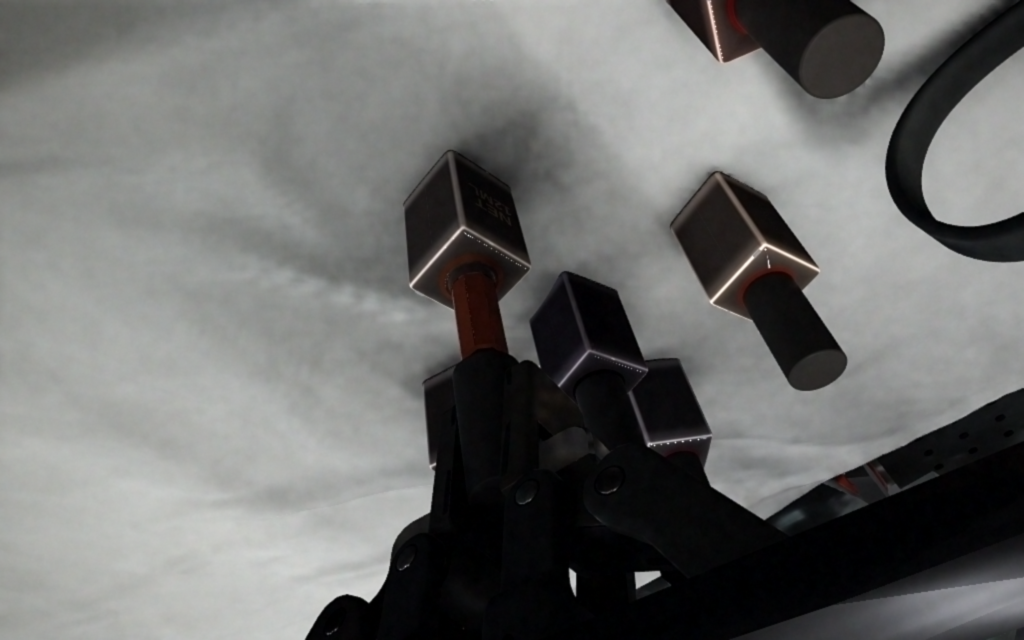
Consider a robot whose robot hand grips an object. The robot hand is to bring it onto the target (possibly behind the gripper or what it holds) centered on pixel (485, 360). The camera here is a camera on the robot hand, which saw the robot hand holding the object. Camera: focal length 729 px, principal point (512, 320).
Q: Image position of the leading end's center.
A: (486, 373)

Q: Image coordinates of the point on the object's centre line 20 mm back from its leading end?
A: (498, 439)

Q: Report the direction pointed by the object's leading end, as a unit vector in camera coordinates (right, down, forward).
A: [-0.15, -0.70, 0.70]

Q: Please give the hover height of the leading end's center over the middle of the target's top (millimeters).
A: 7 mm

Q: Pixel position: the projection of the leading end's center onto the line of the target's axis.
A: (488, 381)

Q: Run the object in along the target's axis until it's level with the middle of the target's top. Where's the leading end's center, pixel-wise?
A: (483, 352)

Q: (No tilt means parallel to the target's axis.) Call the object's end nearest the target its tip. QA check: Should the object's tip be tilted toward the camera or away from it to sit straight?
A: The tip should be tilted 3° away from the camera.

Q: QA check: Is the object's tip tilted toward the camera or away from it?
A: The tip is tilted 3° toward the camera.

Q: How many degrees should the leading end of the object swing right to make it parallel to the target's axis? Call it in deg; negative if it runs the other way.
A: 0

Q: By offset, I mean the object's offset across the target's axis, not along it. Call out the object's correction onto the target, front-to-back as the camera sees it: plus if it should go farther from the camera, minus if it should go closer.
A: +3 mm

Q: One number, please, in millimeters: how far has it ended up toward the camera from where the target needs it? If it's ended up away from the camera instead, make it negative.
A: +3 mm
